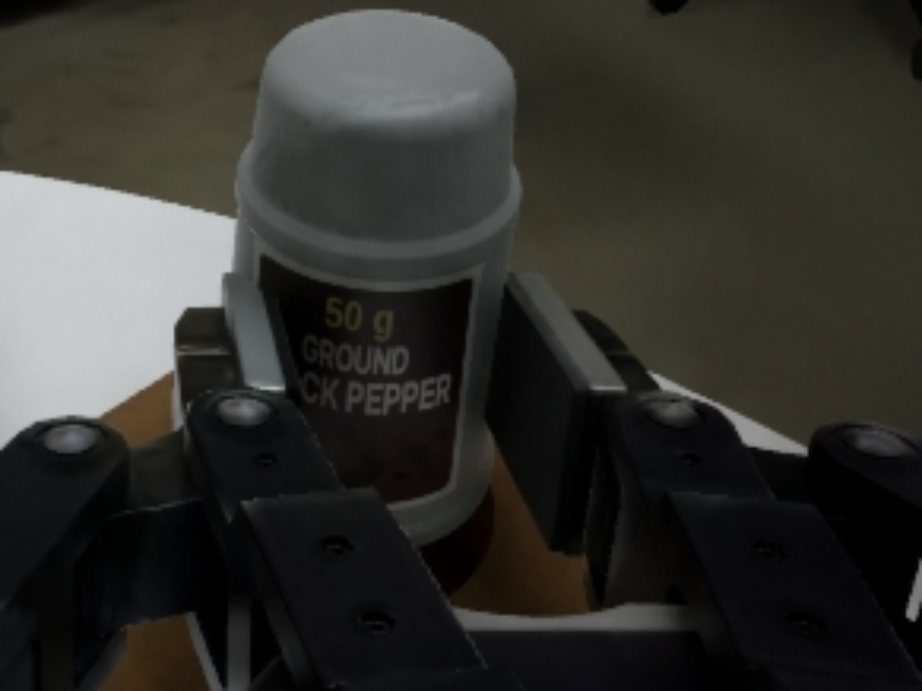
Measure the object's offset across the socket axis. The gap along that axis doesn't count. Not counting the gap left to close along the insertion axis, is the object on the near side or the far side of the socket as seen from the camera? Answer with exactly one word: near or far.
far
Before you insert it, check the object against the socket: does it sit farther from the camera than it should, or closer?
Farther
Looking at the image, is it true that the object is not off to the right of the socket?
No
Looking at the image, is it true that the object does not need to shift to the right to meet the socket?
Yes
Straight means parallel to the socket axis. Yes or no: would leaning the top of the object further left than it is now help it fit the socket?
yes
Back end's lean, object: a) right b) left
a
